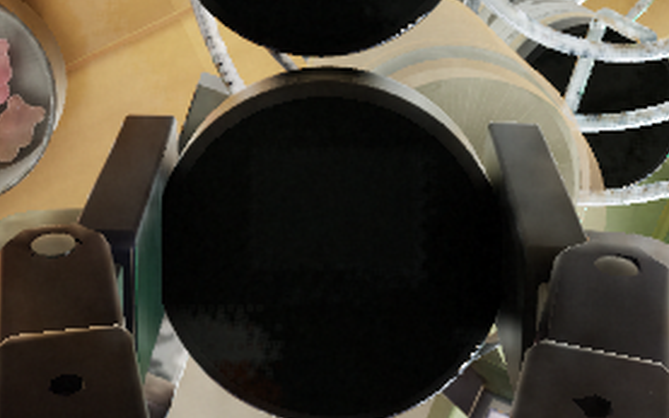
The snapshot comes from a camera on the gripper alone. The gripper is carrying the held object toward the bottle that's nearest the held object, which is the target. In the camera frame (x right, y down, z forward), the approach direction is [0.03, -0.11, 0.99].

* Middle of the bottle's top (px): [453, 185]
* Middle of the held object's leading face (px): [328, 228]
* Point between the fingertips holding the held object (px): [328, 179]
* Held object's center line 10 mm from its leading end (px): [327, 251]
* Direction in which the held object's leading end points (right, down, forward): [0.10, -0.07, 0.99]
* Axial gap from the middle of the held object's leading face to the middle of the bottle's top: 23.3 mm
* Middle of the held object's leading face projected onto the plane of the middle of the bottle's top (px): [321, 179]
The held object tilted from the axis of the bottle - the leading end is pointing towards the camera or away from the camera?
Away
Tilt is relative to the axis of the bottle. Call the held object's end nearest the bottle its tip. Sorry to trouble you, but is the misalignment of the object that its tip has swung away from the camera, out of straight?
Yes
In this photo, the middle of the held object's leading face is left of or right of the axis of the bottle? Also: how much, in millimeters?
19.3 mm left
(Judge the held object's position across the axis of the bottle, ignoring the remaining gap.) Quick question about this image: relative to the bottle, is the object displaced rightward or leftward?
It's displaced leftward.
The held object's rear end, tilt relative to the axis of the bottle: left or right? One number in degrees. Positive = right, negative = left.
-3
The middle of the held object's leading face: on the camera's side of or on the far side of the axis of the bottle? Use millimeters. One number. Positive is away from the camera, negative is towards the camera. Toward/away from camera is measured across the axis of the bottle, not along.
-7.5
